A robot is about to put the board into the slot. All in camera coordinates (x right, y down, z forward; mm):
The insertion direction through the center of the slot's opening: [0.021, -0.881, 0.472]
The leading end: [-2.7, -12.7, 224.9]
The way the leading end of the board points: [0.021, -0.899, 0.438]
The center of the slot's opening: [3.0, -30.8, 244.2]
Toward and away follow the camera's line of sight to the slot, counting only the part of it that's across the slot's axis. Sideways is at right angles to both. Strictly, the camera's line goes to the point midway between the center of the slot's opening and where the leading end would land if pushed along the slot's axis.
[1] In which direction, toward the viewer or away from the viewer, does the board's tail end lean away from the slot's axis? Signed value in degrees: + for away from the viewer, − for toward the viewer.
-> 2
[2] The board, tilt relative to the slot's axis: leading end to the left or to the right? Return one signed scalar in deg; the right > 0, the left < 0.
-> 0
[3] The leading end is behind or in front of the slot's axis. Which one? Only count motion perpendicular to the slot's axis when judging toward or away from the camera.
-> In front
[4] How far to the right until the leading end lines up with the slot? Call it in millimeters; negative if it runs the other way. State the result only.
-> 5.3
